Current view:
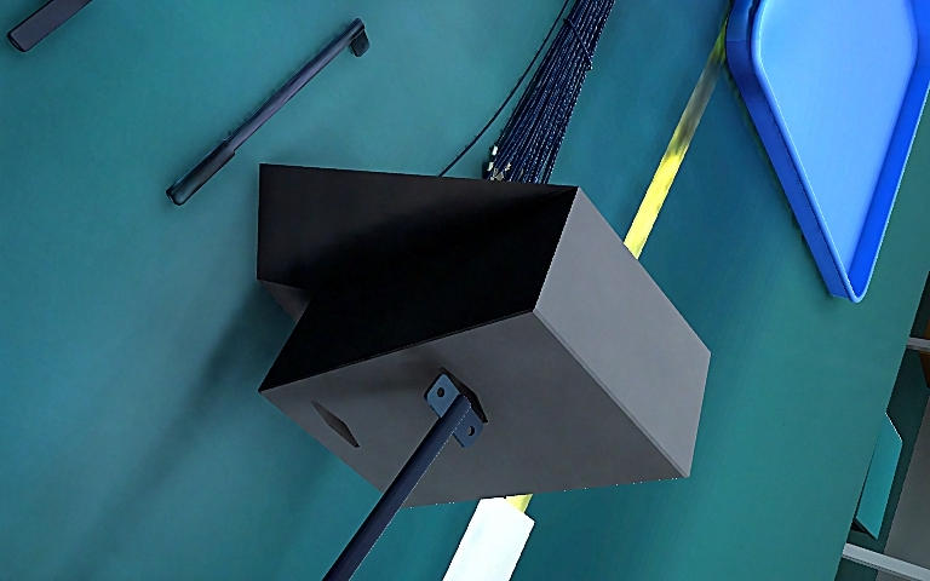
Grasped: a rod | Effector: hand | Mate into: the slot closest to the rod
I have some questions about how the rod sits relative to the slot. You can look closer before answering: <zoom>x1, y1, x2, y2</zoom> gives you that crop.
<zoom>180, 141, 620, 581</zoom>
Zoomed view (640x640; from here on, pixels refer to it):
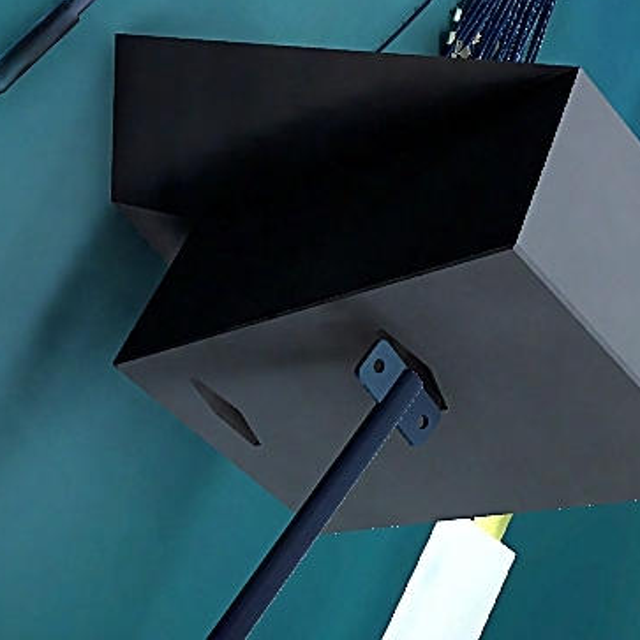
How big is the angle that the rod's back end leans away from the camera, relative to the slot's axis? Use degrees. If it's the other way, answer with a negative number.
7
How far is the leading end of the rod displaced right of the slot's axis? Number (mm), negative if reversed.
0.2
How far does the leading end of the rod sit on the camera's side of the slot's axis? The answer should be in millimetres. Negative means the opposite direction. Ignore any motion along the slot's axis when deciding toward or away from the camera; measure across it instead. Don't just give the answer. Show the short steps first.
Leading end at [413, 376], slot at [414, 370]
Gap along the axis ≈ 5.4 mm
Pushed straight in, it lands at [423, 348]
Its miss has a component of 24.1 px closer to the camera
Scale that way ≈ 3.33 px/mm
Offset = 24.1 / 3.33 = 7.2 mm
Answer: 7.2
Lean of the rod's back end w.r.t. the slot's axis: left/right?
left
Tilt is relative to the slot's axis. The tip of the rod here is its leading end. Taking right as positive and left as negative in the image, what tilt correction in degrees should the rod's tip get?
-13°
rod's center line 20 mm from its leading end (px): [340, 478]
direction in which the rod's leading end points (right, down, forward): [0.53, -0.69, 0.50]
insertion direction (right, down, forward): [0.32, -0.72, 0.62]
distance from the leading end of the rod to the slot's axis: 7.2 mm
